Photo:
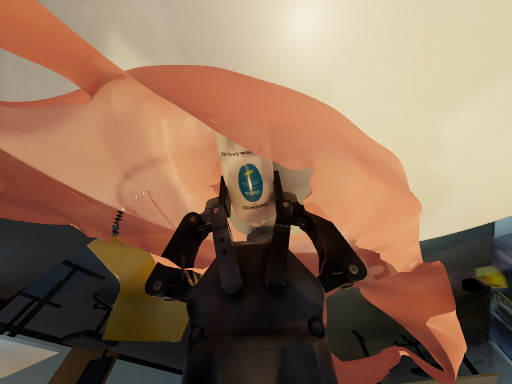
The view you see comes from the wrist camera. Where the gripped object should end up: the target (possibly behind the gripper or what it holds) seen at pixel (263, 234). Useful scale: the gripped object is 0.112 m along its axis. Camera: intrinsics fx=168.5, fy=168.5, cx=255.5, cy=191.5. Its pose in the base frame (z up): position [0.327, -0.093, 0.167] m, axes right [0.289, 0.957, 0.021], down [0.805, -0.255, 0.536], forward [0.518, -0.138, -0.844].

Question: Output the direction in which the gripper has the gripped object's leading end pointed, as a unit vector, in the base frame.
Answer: [0.98, -0.16, -0.12]
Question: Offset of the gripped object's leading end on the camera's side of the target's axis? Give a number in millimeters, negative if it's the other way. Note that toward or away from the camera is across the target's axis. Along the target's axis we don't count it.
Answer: +1.9
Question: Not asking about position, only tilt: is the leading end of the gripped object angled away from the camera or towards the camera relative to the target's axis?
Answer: Away
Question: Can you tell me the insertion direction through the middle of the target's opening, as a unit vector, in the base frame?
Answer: [1.00, 0.00, 0.00]
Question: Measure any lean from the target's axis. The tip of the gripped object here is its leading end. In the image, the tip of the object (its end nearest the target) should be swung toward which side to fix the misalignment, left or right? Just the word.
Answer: right
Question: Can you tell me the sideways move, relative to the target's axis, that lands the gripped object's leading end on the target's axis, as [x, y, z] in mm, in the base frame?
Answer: [0.0, 0.3, -2.0]
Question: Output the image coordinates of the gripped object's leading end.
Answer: (257, 220)
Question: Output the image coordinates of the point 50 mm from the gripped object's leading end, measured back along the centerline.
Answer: (251, 187)
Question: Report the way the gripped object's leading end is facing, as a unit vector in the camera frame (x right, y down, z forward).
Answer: [0.13, 0.77, 0.63]
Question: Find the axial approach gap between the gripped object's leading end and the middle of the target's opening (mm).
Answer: 26.2 mm
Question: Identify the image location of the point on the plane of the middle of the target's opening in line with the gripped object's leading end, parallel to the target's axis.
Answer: (263, 235)
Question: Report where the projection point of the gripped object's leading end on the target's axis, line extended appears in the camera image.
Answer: (257, 219)
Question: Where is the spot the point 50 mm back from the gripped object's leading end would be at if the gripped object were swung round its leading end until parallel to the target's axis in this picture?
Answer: (243, 185)
